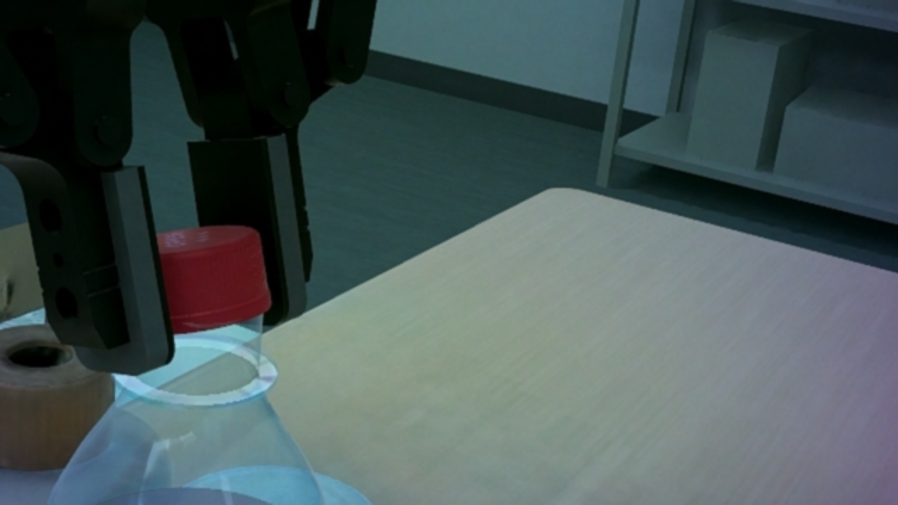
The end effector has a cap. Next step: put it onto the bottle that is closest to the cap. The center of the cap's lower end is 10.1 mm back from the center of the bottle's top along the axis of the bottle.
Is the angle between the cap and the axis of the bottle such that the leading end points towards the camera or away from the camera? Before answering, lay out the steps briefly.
Leading end at [196, 315]
10 mm back along its center line: [189, 264]
If it were straight, that would be at [199, 267]
The difference has a component of 3.7 px away from the camera
At about 1.96 px/mm, that's 3.7 / 1.96 = 1.9 mm
Its upper end leans asin(1.9 / 10) = 11° that way, so its leading end points towards the camera
=> towards
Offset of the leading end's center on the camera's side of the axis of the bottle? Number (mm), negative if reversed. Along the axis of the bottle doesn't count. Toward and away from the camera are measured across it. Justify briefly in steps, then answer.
Leading end at [196, 315], bottle at [195, 366]
Gap along the axis ≈ 10.1 mm
Pushed straight on, it lands at [194, 362]
Its miss has a component of 3.7 px away from the camera
Scale that way ≈ 2.25 px/mm
Offset = 3.7 / 2.25 = 1.6 mm
=> -1.6
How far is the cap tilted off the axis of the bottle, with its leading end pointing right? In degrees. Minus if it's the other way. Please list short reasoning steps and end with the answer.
Leading end at [196, 315]
10 mm back along its center line: [189, 264]
If it were straight, that would be at [199, 267]
The difference has a component of 10.0 px left
At about 5.31 px/mm, that's 10.0 / 5.31 = 1.9 mm
Its upper end leans asin(1.9 / 10) = 11° that way, so its leading end points right
=> 11
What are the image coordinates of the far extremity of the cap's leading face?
[200, 298]
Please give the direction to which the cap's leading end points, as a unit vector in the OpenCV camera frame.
[0.11, 0.97, 0.20]
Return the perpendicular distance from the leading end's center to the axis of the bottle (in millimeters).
1.6 mm
